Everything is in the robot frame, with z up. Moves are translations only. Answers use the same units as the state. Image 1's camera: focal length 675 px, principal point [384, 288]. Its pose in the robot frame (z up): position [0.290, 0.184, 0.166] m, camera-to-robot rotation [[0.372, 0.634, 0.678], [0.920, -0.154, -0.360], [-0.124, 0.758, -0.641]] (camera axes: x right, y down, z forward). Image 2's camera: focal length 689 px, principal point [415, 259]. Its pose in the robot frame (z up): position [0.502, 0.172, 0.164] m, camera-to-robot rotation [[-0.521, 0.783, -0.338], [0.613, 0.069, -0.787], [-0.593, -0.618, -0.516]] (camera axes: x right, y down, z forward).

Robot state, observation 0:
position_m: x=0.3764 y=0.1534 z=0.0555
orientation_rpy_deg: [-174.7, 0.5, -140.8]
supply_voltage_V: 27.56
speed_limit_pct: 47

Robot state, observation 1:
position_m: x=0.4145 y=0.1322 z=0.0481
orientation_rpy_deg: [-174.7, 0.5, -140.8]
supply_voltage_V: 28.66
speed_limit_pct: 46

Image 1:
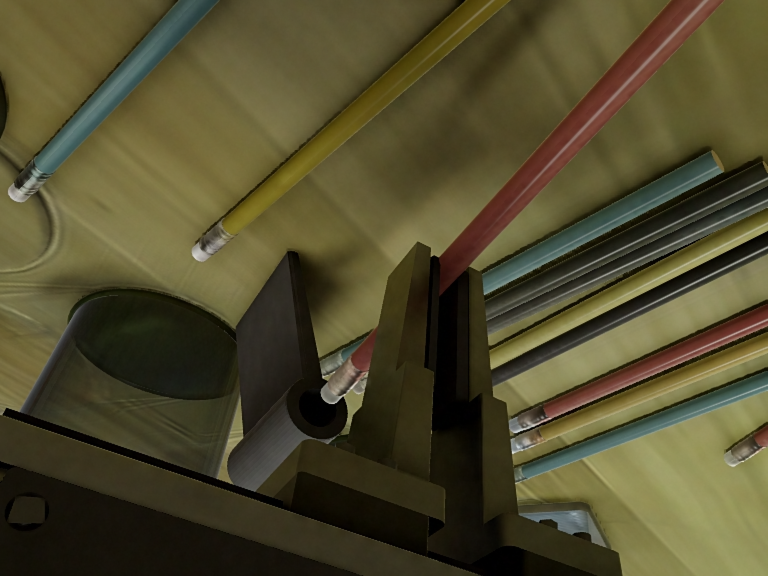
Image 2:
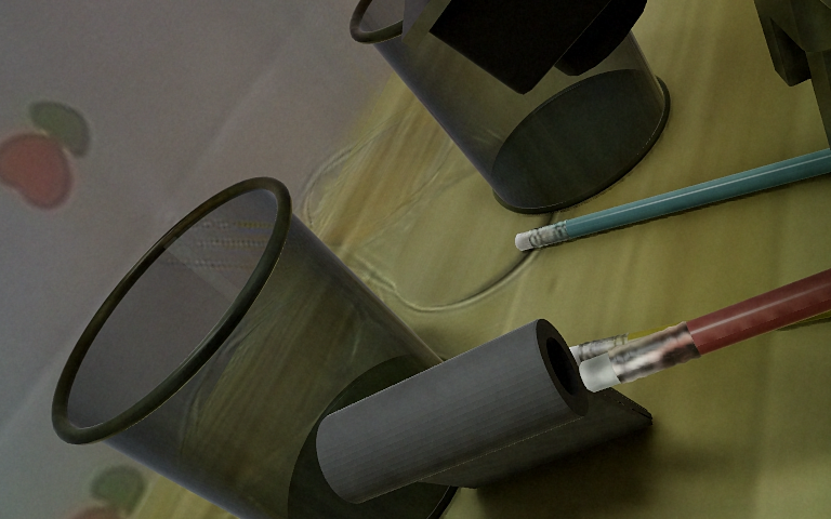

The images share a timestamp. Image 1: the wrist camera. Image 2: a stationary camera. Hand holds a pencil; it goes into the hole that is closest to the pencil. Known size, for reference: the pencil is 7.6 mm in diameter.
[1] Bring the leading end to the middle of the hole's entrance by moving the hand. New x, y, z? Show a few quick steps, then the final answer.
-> Now at x=0.4145 y=0.1322 z=0.0481
Move by x=0.0002 y=-0.0033 z=0.0038
x: 0.4145 + 0.0002 = 0.4147
y: 0.1322 - 0.0033 = 0.1289
z: 0.0481 + 0.0038 = 0.0519
Answer: x=0.4147 y=0.1289 z=0.0519

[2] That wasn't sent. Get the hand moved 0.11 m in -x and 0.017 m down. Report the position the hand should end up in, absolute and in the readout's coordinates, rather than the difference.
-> x=0.3045 y=0.1322 z=0.0311
